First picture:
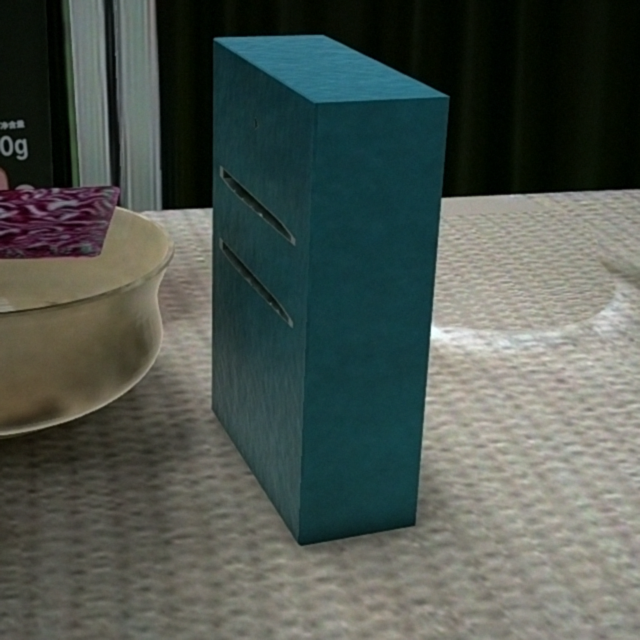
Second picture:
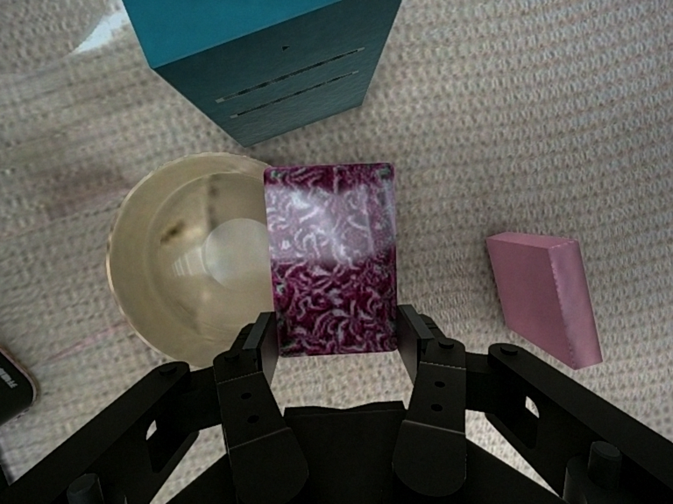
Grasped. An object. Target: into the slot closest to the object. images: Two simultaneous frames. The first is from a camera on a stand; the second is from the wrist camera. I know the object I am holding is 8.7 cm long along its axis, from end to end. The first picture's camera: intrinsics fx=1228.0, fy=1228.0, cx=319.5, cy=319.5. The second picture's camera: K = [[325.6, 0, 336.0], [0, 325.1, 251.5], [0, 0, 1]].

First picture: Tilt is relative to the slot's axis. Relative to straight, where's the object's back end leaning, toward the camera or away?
It's leaning away from the camera.
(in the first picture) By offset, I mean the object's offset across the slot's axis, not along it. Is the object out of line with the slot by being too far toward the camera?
Yes
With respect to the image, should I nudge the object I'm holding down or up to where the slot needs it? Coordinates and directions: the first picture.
up
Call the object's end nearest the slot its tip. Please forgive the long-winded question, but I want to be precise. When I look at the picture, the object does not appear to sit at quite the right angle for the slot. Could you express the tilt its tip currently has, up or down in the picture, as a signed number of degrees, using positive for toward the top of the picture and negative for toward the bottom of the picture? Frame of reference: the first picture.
-4°
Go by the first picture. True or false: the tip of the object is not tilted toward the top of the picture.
True
